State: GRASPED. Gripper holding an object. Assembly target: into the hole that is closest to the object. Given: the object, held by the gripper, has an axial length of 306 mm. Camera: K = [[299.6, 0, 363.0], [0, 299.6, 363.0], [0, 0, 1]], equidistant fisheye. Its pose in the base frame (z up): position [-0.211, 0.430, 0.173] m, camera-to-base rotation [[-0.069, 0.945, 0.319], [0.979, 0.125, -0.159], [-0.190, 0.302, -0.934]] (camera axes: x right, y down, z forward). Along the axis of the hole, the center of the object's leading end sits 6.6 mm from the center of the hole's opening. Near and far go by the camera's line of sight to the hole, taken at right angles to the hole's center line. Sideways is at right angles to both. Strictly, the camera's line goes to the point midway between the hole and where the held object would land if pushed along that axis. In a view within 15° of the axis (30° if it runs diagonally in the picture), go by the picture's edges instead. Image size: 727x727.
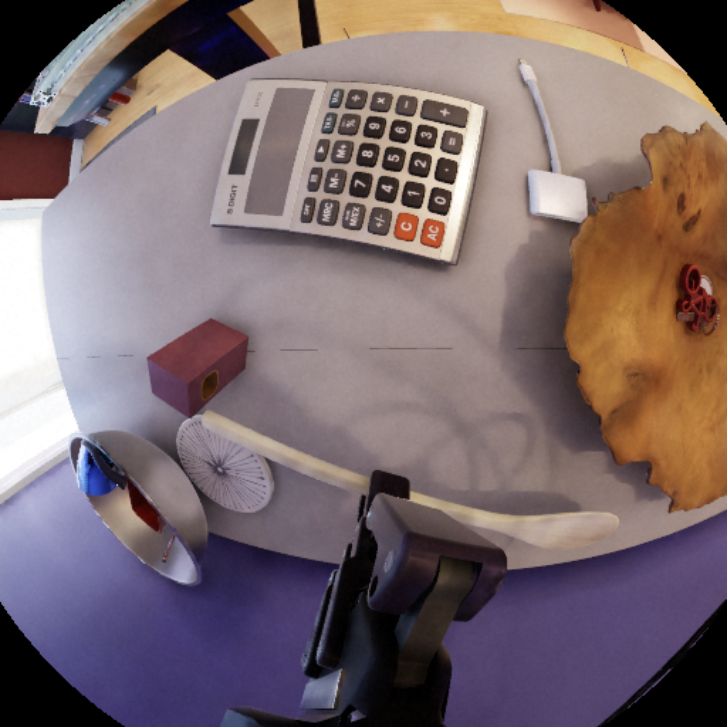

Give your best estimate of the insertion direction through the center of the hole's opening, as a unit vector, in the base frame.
[-0.30, -0.95, 0.00]

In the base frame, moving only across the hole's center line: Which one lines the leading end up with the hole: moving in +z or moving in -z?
-z

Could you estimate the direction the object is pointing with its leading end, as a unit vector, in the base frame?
[-0.25, -0.97, 0.07]

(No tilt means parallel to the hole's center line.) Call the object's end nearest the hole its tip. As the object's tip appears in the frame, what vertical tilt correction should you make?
Tip tilted up

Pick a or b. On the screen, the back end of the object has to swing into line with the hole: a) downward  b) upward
a

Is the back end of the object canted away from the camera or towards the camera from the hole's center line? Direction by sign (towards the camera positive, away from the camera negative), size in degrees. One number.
-1.2

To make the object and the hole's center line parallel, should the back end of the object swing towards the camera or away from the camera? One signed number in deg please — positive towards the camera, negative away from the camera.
1.2

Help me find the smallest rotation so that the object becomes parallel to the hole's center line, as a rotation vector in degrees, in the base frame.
[4, -1, -3]

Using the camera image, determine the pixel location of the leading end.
(205, 417)

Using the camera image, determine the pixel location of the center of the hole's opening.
(209, 385)

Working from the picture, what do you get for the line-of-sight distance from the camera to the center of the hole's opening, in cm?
18.7 cm

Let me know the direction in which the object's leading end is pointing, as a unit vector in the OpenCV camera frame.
[-0.94, -0.33, 0.01]

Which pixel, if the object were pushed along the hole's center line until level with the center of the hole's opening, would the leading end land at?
(196, 412)
